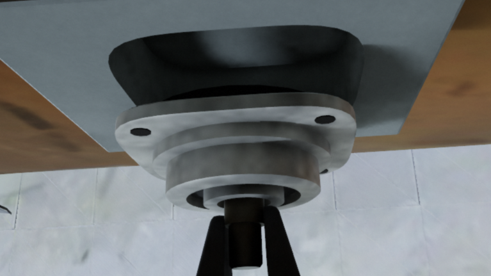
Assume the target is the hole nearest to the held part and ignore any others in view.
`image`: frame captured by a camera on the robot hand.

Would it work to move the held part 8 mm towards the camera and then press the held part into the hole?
Yes. It's already straight, so go ahead.
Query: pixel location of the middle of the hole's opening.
[243, 89]
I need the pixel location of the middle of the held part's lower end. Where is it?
[241, 127]
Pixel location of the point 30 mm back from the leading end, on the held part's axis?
[245, 244]
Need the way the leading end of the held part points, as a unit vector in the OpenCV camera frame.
[-0.05, -0.93, 0.38]
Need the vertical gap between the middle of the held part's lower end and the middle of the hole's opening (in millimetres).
7 mm
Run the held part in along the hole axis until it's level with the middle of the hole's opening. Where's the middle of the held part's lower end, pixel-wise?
[241, 101]
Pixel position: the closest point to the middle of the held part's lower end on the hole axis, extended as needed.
[244, 116]
